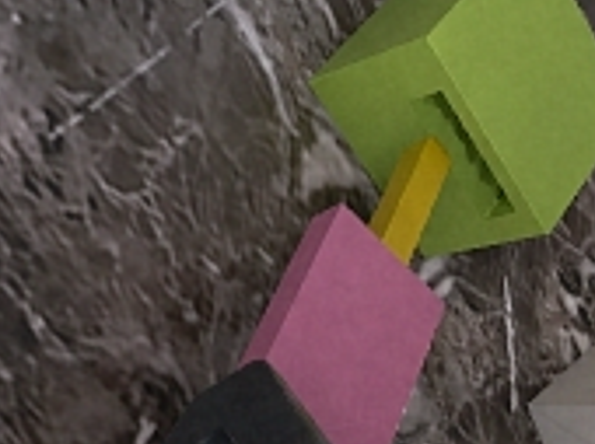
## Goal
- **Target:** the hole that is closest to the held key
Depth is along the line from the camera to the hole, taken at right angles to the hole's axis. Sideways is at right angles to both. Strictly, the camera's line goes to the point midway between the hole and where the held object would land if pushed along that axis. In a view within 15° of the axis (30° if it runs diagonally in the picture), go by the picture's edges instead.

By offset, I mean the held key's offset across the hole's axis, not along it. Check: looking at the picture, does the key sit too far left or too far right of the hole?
Too far left
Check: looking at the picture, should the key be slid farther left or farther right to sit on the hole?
Farther right
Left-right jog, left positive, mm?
-6 mm
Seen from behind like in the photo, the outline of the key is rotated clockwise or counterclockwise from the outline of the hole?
counterclockwise
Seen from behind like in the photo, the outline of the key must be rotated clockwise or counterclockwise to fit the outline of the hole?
clockwise
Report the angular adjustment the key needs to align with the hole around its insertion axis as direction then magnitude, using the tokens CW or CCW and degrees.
CW 6
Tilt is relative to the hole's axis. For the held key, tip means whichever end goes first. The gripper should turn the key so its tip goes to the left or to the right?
So the tip goes to the right.
